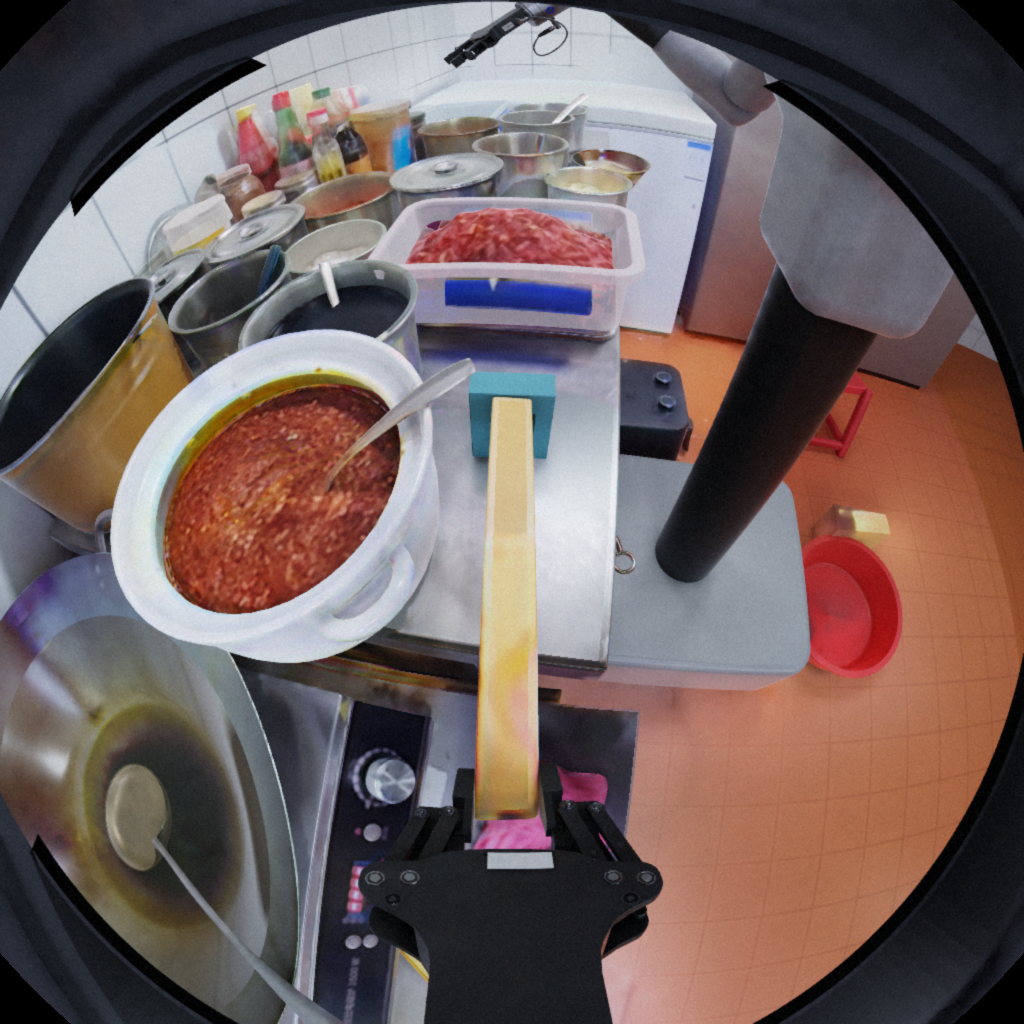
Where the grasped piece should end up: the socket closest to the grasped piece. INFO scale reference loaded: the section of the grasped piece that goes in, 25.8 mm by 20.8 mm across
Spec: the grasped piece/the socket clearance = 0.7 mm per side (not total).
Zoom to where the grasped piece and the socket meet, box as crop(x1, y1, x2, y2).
crop(420, 350, 620, 550)
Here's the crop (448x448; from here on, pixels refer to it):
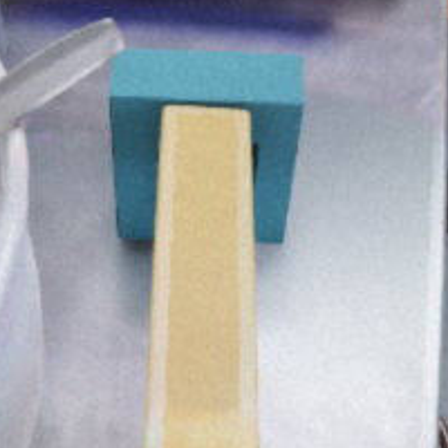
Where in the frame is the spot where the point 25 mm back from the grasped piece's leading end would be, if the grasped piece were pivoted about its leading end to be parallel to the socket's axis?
(202, 195)
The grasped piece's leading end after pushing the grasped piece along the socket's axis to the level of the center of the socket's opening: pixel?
(204, 126)
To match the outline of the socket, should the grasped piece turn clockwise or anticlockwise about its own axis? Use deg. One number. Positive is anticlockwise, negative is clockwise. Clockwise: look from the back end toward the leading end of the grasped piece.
2
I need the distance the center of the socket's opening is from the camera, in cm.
32.7 cm
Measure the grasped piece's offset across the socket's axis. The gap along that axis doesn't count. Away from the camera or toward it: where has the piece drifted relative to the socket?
Toward it
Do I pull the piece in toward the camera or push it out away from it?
Push it out away from the camera, 17 mm.
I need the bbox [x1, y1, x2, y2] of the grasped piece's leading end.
[160, 102, 249, 158]
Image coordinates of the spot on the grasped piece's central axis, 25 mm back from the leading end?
(203, 190)
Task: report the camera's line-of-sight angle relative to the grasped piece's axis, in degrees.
42
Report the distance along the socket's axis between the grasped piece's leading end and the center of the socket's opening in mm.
2 mm
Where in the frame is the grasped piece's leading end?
(204, 130)
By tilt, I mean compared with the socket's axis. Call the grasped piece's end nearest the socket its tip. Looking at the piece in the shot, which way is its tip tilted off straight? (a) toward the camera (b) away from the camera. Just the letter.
b
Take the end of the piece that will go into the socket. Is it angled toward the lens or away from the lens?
Away from the lens
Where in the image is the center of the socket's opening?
(213, 164)
